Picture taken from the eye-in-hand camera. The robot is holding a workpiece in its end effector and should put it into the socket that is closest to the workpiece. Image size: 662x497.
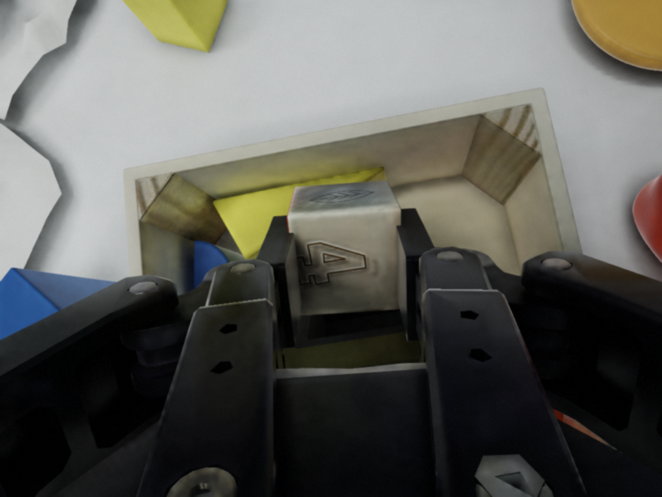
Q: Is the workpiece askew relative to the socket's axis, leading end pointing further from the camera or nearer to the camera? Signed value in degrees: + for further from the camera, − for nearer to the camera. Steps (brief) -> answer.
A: If it were straight, the workpiece would be seen about 62° from end-on
It's seen about 63° from end-on
Its back end leans 63 - 62 = 1° further from the camera, so its leading end points nearer to the camera
Final answer: -1

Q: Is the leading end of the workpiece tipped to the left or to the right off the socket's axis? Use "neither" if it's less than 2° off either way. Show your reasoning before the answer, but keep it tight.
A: Leading end at (347, 289)
20 mm back along its center line: (343, 228)
If it were straight, that would be at (333, 230)
The difference has a component of 10.6 px to the right
At about 3.44 px/mm, that's 10.6 / 3.44 = 3.1 mm
Its back end leans asin(3.1 / 20) = 9° that way, so its leading end points to the left
Final answer: Left

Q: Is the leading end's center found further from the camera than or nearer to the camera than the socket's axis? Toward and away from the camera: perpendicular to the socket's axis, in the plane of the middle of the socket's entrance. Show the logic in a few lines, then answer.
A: Leading end at (347, 289), socket at (361, 301)
Gap along the axis ≈ 6.6 mm
Pushed straight in, it lands at (352, 307)
Its miss has a component of 3.6 px nearer to the camera
Scale that way ≈ 1.6 px/mm
Offset = 3.6 / 1.6 = 2.2 mm
Final answer: Nearer

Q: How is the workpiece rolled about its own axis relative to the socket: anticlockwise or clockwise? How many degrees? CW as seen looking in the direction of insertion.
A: 4° anticlockwise

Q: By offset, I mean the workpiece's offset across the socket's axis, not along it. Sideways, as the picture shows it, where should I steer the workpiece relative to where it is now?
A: Further right

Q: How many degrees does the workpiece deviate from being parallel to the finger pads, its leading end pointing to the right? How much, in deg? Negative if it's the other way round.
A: 0
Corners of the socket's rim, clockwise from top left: (316, 285), (407, 269), (418, 322), (306, 340)
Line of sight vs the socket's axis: 60°
